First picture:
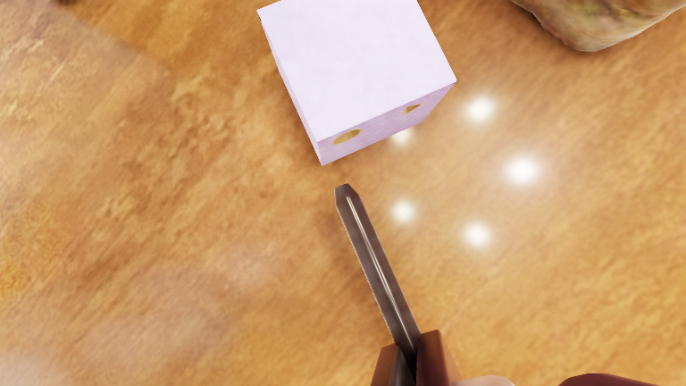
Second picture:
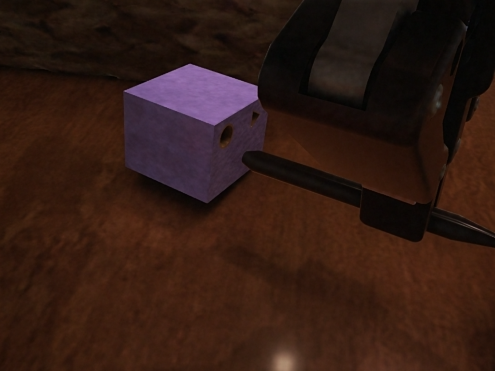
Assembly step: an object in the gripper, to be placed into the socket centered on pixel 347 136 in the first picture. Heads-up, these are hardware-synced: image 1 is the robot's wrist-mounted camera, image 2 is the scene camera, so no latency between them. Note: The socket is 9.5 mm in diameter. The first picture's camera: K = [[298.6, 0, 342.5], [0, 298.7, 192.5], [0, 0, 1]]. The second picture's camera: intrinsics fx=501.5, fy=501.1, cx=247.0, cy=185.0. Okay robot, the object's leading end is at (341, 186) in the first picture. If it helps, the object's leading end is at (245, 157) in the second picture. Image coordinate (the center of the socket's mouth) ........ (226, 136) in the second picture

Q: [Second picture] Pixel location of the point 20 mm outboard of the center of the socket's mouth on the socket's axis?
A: (267, 152)
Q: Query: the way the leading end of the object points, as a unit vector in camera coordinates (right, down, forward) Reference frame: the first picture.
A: [-0.40, -0.90, 0.16]
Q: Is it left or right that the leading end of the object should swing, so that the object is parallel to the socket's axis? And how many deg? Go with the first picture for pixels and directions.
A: 1° left
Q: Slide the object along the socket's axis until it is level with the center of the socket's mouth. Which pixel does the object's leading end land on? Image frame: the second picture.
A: (214, 145)
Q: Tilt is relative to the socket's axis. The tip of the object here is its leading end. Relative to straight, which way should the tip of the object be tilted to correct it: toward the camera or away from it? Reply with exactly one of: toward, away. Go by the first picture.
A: toward
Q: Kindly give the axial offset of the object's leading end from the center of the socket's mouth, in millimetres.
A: 14.6
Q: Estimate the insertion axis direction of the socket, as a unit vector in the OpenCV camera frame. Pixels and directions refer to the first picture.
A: [-0.41, -0.91, 0.08]
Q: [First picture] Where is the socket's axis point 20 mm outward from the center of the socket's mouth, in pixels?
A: (372, 190)
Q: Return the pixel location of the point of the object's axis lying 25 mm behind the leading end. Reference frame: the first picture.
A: (372, 257)
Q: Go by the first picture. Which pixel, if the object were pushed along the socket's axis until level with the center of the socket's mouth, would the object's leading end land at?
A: (323, 147)
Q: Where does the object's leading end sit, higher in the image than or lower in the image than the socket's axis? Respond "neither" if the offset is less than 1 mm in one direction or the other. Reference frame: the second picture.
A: lower
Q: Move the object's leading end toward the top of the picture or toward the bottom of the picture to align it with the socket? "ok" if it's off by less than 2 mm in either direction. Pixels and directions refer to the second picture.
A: up
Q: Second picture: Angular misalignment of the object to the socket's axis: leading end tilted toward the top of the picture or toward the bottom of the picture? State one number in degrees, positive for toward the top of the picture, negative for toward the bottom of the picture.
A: -3
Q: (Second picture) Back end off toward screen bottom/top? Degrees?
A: Toward screen top, 3°
